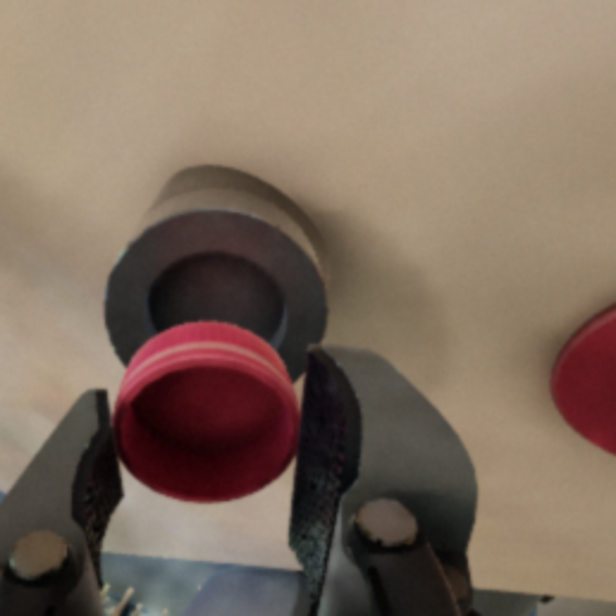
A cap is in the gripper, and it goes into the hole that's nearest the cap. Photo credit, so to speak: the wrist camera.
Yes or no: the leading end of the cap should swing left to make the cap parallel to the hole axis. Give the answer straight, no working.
no
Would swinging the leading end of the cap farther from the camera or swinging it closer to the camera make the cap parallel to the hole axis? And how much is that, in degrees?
farther, 2°
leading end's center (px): (206, 389)
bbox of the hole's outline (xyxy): [143, 251, 286, 380]
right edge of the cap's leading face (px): (286, 394)
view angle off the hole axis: 26°
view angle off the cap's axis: 36°
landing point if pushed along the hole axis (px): (212, 322)
